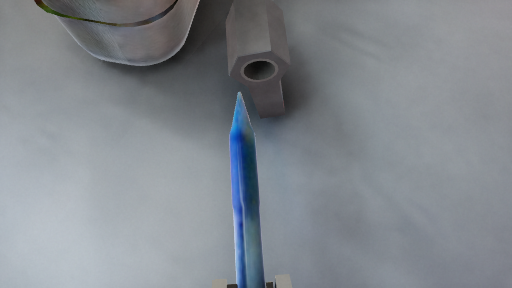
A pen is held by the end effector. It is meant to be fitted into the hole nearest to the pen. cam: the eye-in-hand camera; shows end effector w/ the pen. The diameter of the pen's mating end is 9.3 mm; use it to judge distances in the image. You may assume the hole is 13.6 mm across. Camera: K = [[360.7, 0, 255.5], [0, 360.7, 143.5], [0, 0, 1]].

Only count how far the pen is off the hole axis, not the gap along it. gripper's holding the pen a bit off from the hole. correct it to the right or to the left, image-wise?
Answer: to the right
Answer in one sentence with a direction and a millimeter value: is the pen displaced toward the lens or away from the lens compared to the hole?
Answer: It is displaced 11.8 mm toward the lens.
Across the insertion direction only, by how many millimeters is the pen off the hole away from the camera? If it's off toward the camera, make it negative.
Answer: -11.8 mm
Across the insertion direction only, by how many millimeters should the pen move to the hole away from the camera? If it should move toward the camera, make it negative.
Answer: +11.8 mm
